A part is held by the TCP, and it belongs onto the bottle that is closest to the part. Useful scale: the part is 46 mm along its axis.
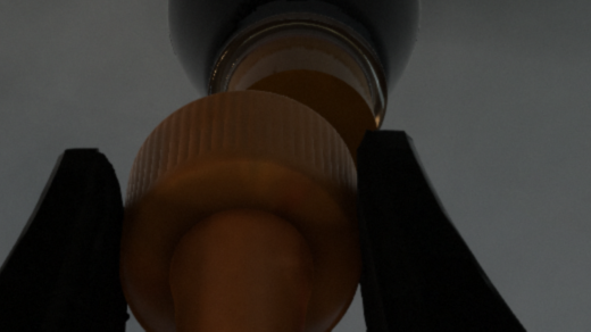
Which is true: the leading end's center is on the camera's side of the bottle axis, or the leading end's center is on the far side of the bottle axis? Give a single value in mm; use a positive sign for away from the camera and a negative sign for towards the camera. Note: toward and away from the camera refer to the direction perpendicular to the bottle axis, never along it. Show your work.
Leading end at (244, 193), bottle at (300, 142)
Gap along the axis ≈ 23.6 mm
Pushed straight on, it lands at (249, 124)
Its miss has a component of 17.9 px towards the camera
Scale that way ≈ 5.76 px/mm
Offset = 17.9 / 5.76 = 3.1 mm
Answer: -3.1

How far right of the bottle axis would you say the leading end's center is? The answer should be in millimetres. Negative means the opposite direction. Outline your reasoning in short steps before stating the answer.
Leading end at (244, 193), bottle at (300, 142)
Gap along the axis ≈ 23.6 mm
Pushed straight on, it lands at (249, 124)
Its miss has a component of 51.0 px left
Scale that way ≈ 6.3 px/mm
Offset = 51.0 / 6.3 = 8.1 mm
Answer: -8.1

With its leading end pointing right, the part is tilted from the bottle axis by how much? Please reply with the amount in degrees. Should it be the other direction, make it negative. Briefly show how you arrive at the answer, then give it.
Leading end at (244, 193)
30 mm back along its center line: (240, 317)
If it were straight, that would be at (235, 316)
The difference has a component of 5.5 px right
At about 8.99 px/mm, that's 5.5 / 8.99 = 0.6 mm
Its tail end leans asin(0.6 / 30) = 1° that way, so its leading end points left
Answer: -1

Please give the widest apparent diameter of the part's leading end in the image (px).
230 px

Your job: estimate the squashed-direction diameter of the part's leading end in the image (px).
204 px

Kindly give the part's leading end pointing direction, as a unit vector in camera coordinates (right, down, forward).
[-0.12, -0.30, 0.95]

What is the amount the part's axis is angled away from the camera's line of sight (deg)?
27°

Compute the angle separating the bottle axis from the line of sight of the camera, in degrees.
25°

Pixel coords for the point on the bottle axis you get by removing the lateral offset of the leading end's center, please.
(302, 213)
